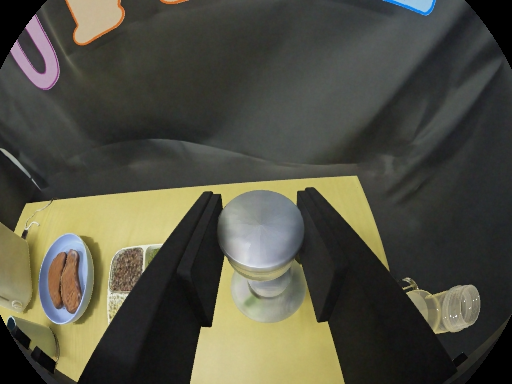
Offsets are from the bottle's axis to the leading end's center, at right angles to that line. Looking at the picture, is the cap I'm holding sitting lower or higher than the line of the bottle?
higher
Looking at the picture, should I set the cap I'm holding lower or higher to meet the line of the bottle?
lower
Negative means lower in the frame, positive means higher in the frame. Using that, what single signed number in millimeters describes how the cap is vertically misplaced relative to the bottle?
+1.9 mm
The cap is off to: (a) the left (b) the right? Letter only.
a
